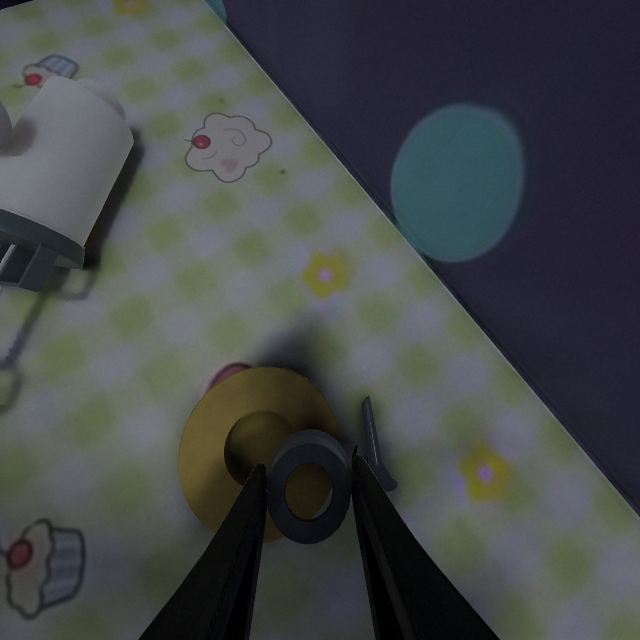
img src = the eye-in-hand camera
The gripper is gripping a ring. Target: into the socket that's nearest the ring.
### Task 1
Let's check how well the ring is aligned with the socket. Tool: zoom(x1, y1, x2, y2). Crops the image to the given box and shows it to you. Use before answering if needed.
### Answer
zoom(160, 320, 420, 580)
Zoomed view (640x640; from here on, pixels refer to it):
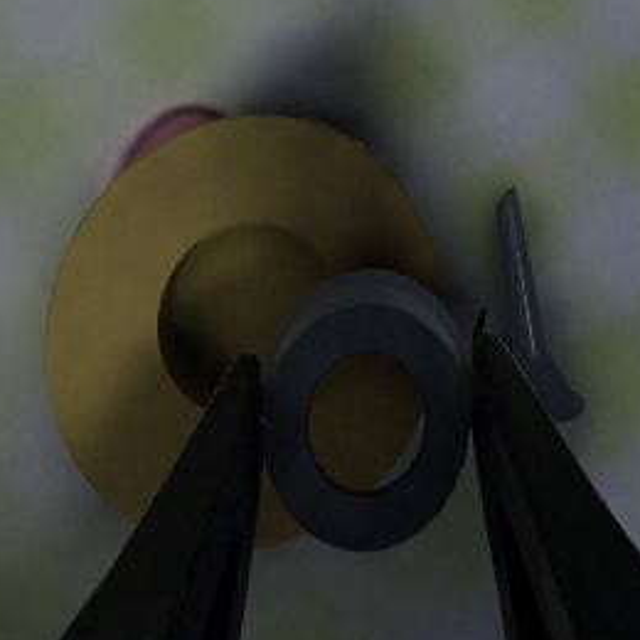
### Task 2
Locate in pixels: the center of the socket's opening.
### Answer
(248, 315)
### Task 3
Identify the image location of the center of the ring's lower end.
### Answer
(367, 384)
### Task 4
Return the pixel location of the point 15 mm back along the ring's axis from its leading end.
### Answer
(366, 420)
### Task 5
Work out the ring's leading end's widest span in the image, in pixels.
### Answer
246 px
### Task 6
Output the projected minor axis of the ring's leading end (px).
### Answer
207 px
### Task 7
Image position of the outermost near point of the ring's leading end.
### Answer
(393, 272)
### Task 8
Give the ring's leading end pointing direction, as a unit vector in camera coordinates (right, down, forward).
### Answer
[-0.04, 0.32, 0.95]
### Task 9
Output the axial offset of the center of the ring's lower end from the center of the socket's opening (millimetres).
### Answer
20.6 mm
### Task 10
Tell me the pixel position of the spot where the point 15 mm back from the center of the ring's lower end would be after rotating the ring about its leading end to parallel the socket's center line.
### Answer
(368, 433)
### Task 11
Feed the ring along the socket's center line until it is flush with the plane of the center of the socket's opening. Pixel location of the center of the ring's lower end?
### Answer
(366, 337)
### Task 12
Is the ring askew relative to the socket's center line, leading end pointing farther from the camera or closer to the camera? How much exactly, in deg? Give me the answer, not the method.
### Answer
farther, 5.4°
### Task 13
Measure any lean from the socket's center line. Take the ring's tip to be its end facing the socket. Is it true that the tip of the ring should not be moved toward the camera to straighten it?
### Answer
No
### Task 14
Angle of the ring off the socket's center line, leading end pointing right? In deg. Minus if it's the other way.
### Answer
2.4
